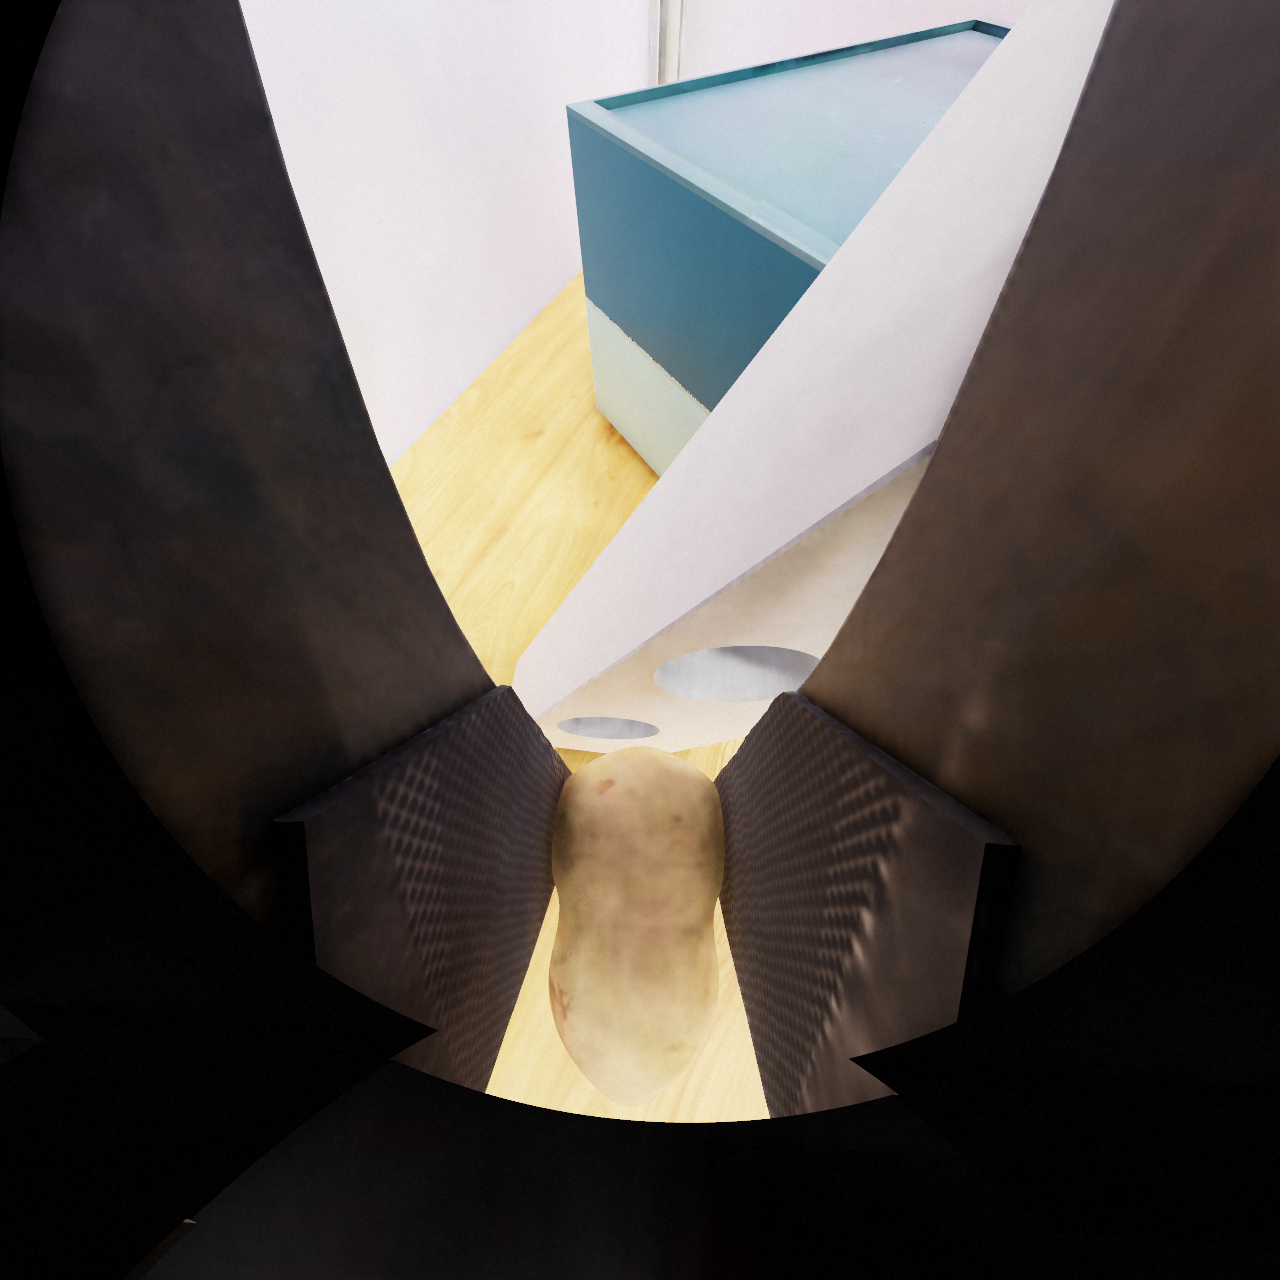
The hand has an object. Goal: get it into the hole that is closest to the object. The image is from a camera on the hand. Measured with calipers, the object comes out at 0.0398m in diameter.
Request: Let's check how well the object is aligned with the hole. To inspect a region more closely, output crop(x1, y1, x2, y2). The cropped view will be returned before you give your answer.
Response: crop(310, 530, 1060, 1280)
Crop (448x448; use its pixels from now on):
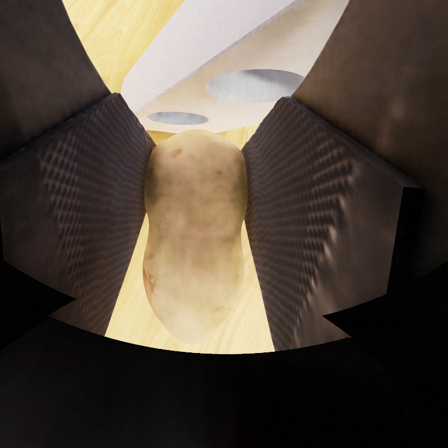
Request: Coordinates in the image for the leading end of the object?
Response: (198, 129)
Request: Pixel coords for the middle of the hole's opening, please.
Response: (254, 89)
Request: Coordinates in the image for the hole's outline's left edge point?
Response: (205, 89)
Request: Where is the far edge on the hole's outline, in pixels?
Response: (250, 102)
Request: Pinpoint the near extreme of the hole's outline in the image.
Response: (261, 69)
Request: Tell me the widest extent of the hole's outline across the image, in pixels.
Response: 104 px
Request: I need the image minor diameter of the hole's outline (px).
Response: 33 px
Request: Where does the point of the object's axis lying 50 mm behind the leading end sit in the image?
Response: (192, 297)
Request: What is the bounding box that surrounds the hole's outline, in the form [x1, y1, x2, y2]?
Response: [205, 69, 308, 102]
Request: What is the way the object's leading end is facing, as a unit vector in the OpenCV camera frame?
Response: [0.04, -0.91, 0.42]
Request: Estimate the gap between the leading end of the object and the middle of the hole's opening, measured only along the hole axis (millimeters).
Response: 16.9 mm
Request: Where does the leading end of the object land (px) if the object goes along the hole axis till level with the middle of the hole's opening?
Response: (200, 88)
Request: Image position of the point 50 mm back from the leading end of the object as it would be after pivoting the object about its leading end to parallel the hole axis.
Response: (193, 297)
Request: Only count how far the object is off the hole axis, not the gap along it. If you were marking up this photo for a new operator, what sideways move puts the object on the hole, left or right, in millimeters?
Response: Right, 22.6 mm
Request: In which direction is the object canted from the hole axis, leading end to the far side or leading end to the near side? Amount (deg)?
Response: 0°
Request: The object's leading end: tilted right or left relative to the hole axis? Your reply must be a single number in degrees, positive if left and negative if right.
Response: 0
